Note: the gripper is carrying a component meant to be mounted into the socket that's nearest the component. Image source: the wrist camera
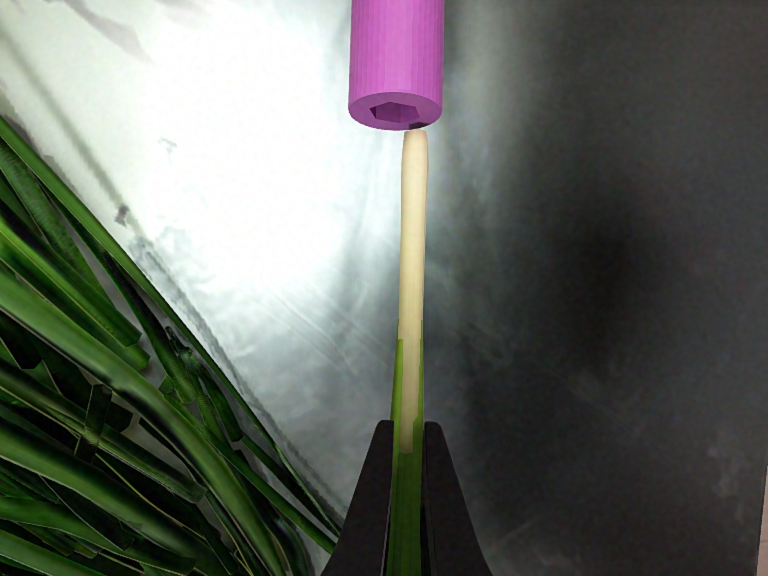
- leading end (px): [416, 128]
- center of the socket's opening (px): [395, 113]
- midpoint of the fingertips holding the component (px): [408, 433]
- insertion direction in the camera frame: [0.03, -1.00, 0.09]
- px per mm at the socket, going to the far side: 1.8
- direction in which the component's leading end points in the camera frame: [0.03, -1.00, 0.09]
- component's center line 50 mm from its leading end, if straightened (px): [411, 336]
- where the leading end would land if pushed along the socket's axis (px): [416, 121]
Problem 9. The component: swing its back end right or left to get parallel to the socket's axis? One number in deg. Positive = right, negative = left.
0.3
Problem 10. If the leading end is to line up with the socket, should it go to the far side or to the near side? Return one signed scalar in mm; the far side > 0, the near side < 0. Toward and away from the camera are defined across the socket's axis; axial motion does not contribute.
-4.8
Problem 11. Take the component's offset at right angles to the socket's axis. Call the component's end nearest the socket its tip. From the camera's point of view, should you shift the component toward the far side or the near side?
The near side
